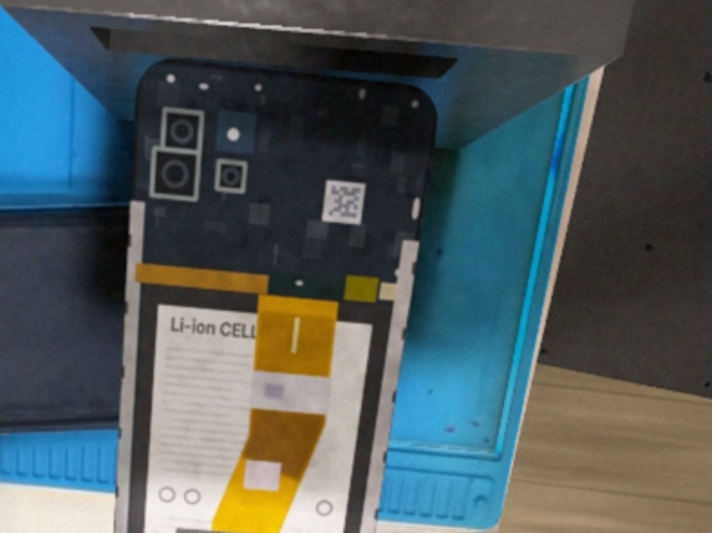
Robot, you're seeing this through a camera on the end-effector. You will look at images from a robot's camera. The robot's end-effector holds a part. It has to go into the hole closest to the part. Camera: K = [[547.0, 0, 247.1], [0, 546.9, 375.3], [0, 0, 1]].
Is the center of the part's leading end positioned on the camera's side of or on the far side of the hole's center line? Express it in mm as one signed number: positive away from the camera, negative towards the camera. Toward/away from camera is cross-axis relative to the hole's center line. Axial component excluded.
10.5

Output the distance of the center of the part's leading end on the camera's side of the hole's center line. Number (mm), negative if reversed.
-10.5

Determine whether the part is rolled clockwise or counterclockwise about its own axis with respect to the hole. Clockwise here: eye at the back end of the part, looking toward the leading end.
clockwise
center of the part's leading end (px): (290, 76)
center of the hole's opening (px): (272, 54)
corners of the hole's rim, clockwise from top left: (88, 26), (459, 58), (440, 79), (106, 50)
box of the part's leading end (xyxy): [153, 56, 426, 94]
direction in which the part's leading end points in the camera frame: [0.09, -0.98, -0.20]
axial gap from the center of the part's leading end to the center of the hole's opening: 1.0 mm
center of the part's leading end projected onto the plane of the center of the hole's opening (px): (290, 71)
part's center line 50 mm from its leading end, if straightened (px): (270, 282)
